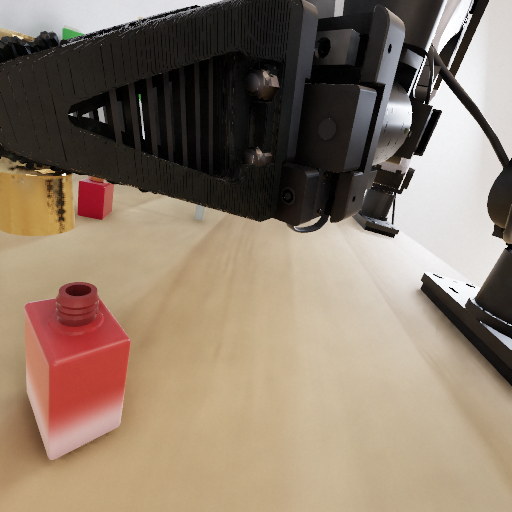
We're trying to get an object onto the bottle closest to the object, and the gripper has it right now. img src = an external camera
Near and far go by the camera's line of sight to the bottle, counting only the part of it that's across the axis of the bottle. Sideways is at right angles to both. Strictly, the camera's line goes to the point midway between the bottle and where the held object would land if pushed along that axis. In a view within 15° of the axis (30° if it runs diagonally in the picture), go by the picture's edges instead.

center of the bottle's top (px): (78, 290)
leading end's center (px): (38, 225)
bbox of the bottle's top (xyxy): [58, 281, 97, 299]
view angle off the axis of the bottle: 59 degrees
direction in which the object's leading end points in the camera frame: [-0.17, 0.91, 0.37]
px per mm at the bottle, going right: 3.9
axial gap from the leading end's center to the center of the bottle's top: 17.8 mm
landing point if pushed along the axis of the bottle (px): (39, 281)
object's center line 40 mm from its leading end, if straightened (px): (37, 60)

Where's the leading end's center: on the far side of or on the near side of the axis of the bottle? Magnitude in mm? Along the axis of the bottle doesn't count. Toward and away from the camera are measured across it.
far side, 6.0 mm

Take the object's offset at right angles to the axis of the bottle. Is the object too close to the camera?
No.

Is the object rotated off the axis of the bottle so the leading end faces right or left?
right

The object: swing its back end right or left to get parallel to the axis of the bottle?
right

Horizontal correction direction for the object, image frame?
right

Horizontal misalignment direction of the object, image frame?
left
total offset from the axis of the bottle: 11.5 mm
